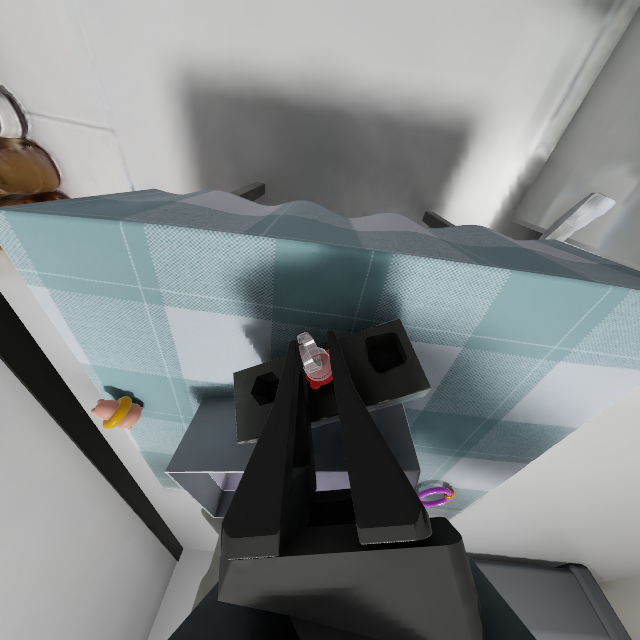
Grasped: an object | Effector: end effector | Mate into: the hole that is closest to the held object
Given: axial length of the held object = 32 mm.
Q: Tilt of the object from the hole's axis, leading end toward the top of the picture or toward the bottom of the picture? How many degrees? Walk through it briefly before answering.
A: Leading end at (322, 369)
30 mm back along its center line: (303, 344)
If it were straight, that would be at (306, 354)
The difference has a component of 10.2 px toward the top of the picture
At about 2.01 px/mm, that's 10.2 / 2.01 = 5.1 mm
Its rear end leans asin(5.1 / 30) = 10° that way, so its leading end points toward the bottom of the picture
Final answer: 10 deg down
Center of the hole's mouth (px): (323, 370)
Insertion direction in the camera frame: [0.26, 0.41, 0.87]
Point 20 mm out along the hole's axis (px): (313, 361)
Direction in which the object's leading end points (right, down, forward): [0.31, 0.55, 0.78]
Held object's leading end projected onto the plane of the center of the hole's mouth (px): (323, 370)
